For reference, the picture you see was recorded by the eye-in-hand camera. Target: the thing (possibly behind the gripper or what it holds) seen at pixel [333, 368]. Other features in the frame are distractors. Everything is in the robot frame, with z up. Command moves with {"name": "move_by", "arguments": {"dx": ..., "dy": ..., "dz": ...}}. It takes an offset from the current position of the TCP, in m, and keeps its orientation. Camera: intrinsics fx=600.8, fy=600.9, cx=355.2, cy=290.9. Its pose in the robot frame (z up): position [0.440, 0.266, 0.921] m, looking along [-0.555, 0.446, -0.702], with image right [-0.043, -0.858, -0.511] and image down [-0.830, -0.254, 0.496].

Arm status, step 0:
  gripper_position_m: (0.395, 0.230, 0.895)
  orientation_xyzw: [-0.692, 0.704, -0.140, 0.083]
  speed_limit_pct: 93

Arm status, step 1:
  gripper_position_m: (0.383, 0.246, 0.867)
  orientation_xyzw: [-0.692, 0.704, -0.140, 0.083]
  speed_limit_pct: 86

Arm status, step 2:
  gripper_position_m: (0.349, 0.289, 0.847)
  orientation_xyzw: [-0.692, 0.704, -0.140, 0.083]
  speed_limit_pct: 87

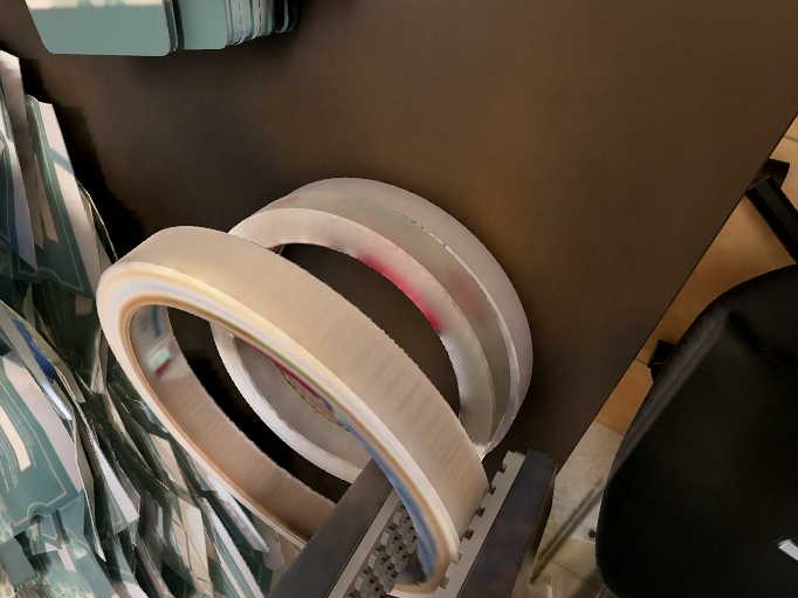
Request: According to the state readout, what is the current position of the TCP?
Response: (0.349, 0.289, 0.847)
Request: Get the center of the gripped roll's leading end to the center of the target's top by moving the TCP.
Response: {"name": "move_by", "arguments": {"dx": -0.017, "dy": 0.011, "dz": -0.031}}
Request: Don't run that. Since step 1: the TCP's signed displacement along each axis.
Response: (-0.034, 0.043, -0.020)
